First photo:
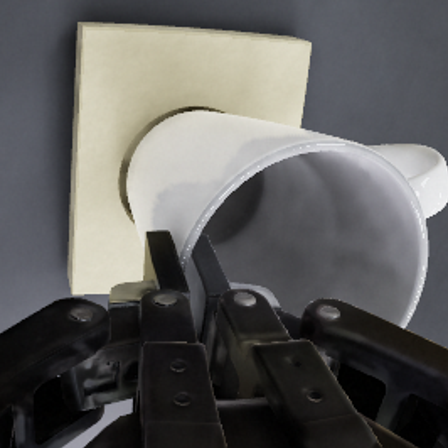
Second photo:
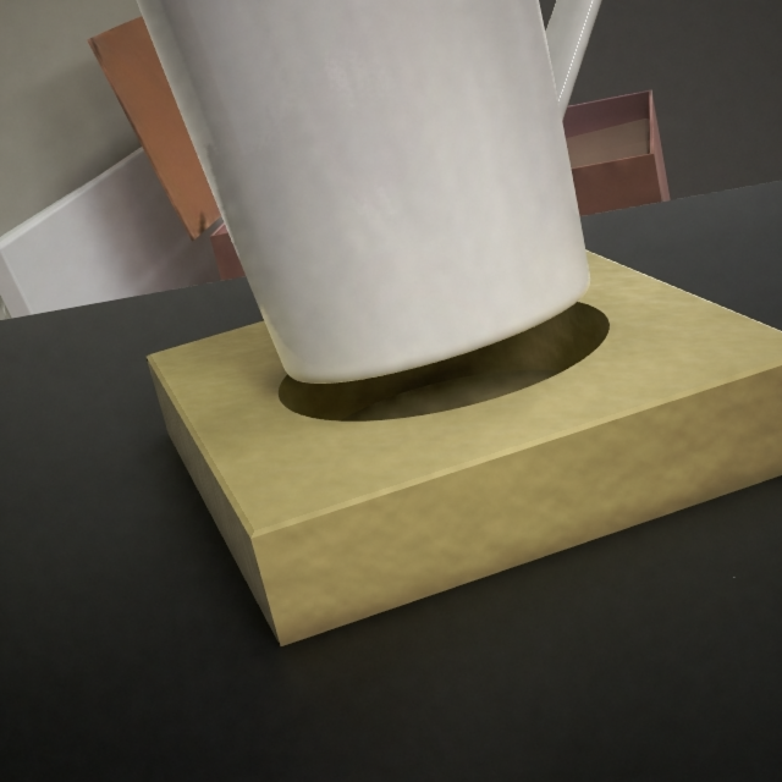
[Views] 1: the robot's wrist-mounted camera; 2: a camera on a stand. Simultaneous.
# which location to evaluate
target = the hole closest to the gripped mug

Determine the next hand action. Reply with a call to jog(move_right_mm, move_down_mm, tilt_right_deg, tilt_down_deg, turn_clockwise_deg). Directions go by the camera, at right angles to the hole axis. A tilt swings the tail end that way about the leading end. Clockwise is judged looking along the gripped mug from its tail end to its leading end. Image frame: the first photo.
jog(-0.7, 0.8, 2, 7, 0)
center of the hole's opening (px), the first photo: (191, 178)
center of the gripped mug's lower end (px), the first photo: (196, 181)
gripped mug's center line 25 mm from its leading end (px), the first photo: (211, 194)
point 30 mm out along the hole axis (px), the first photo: (210, 202)
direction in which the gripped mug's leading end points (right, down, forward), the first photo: [-0.11, -0.27, 0.96]
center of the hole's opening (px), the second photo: (442, 354)
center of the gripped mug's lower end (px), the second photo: (438, 329)
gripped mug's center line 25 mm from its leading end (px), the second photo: (405, 219)
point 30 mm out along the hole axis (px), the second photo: (412, 222)
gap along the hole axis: 5.4 mm
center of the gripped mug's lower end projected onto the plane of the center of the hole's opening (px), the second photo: (443, 352)
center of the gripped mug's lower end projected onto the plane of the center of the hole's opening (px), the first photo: (193, 177)
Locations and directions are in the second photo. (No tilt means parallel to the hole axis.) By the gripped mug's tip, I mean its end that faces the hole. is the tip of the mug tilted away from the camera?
no
